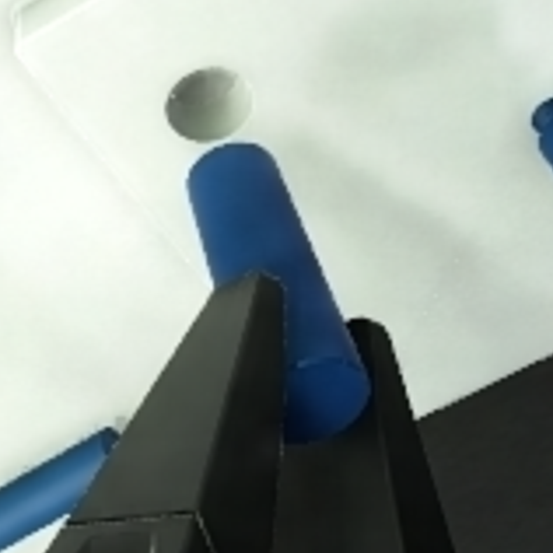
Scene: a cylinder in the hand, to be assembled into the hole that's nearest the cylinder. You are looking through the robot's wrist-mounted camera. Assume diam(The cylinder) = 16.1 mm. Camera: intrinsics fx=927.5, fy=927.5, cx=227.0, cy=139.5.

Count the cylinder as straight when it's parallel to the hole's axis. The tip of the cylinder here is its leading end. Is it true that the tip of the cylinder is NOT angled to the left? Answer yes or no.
no
